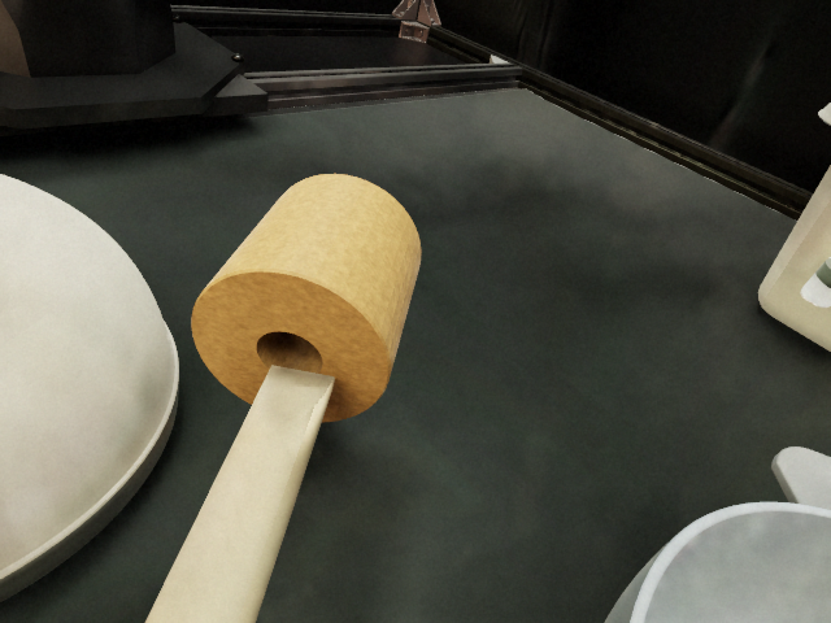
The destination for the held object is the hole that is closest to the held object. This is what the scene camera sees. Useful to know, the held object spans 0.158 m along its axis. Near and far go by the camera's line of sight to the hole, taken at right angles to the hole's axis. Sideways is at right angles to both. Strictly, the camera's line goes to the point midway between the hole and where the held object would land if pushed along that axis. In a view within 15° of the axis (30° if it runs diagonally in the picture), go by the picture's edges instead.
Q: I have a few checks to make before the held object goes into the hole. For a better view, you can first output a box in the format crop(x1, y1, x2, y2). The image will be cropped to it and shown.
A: crop(120, 240, 450, 570)
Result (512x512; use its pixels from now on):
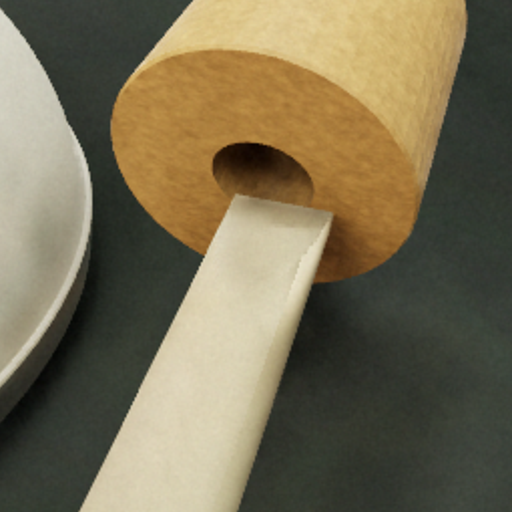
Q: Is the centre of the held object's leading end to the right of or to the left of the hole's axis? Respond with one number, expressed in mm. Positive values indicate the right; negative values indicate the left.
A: 4.2
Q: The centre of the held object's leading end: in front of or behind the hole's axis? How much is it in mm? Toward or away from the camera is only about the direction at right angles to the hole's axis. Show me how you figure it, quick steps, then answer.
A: Leading end at (283, 210), hole at (263, 179)
Gap along the axis ≈ 1.1 mm
Pushed straight in, it lands at (286, 204)
Its miss has a component of 12.6 px away from the viewer
Scale that way ≈ 4.99 px/mm
Offset = 12.6 / 4.99 = 2.5 mm
Final answer: behind, 2.5 mm
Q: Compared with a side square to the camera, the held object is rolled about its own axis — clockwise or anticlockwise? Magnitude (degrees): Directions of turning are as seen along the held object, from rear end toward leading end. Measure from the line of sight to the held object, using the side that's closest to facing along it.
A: anticlockwise, 12 degrees
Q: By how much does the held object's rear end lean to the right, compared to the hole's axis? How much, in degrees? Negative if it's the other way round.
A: 1
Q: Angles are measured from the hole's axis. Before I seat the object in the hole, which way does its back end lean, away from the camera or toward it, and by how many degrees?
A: Toward the camera, by 14 degrees.
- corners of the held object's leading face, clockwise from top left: (235, 190), (334, 209), (331, 229), (233, 211)
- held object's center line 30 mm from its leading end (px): (216, 374)
